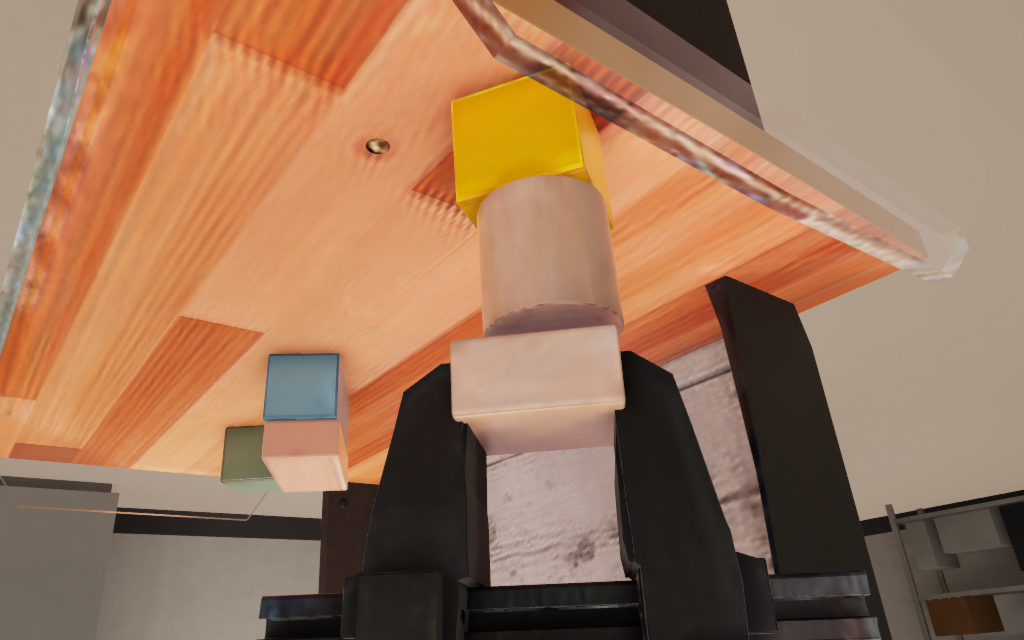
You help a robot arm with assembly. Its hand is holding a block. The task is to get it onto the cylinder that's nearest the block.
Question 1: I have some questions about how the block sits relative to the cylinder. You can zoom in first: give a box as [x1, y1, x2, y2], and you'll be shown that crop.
[320, 150, 690, 520]
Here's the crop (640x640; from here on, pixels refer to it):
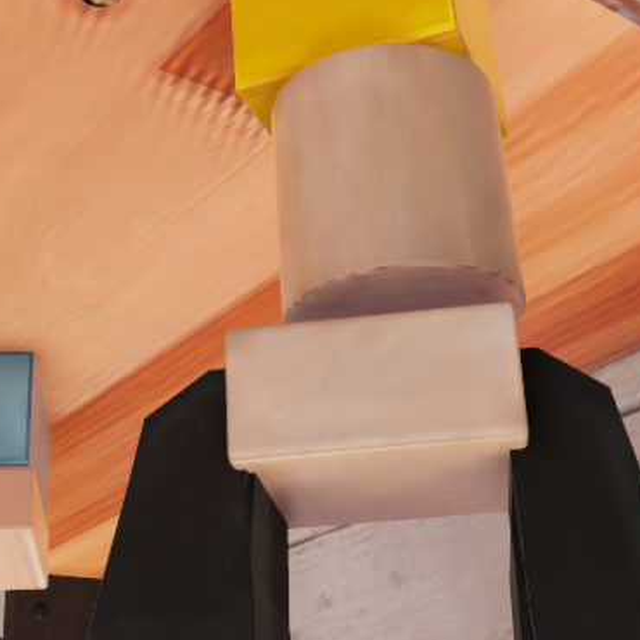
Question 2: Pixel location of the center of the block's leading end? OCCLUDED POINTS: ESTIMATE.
[380, 363]
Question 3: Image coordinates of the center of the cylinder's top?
[404, 320]
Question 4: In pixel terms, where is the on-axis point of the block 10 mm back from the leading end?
[386, 448]
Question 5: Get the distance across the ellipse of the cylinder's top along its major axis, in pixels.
244
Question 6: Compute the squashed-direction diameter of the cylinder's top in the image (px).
99
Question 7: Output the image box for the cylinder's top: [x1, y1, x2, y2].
[284, 265, 527, 366]
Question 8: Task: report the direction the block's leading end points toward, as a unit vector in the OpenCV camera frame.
[-0.05, -0.91, 0.42]
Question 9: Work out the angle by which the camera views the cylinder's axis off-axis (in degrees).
66
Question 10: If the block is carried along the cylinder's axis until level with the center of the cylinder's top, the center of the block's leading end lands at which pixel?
[374, 304]
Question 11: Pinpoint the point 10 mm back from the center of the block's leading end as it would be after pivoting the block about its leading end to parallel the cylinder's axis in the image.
[388, 447]
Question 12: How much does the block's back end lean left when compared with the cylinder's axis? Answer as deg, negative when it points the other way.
1
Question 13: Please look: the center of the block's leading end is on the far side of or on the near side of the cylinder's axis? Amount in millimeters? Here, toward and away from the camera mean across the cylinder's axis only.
5.4 mm to the near side
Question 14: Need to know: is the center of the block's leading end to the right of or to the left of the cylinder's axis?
left
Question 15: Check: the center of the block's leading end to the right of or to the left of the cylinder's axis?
left
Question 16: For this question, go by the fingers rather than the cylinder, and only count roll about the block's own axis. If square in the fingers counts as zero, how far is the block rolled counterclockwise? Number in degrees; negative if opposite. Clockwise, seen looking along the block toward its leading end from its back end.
1
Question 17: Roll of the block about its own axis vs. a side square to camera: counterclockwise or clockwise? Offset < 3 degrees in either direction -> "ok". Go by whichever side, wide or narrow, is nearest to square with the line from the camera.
counterclockwise
